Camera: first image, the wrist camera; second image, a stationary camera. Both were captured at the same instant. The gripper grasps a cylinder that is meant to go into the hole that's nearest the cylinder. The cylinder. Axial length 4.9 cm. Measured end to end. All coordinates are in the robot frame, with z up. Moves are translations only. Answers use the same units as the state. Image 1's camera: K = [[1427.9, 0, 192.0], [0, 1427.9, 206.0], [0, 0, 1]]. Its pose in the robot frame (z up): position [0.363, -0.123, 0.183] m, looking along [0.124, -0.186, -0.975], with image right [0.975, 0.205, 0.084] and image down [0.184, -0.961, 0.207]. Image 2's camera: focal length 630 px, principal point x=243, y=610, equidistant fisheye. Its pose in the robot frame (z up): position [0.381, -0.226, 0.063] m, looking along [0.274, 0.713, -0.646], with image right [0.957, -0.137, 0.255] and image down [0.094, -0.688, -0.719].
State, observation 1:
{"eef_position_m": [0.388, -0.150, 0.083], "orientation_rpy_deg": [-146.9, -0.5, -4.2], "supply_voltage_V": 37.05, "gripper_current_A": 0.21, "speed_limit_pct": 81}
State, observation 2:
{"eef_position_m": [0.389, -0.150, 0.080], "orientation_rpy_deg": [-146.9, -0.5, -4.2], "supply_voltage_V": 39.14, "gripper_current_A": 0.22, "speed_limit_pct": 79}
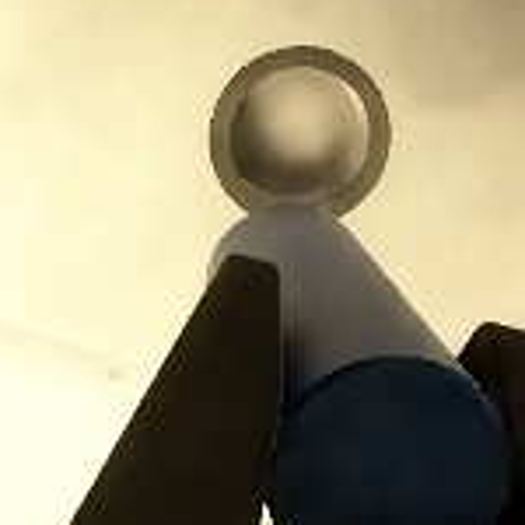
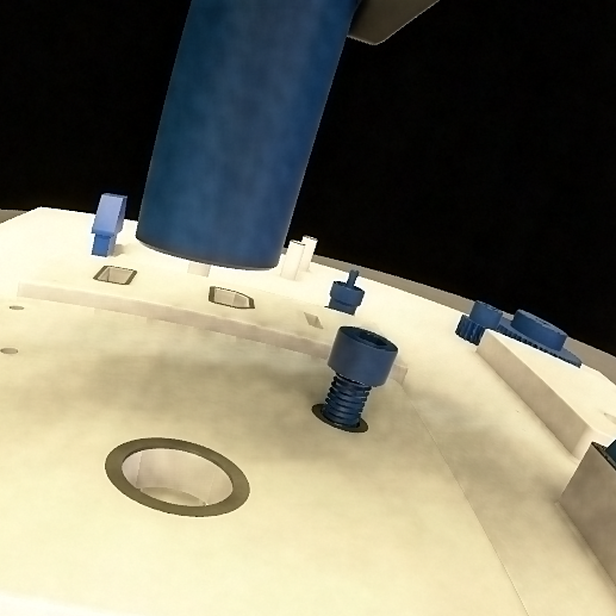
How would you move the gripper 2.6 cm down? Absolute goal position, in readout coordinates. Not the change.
[0.389, -0.150, 0.054]

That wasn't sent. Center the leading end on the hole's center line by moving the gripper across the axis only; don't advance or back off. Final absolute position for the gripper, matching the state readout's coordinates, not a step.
[0.394, -0.140, 0.080]
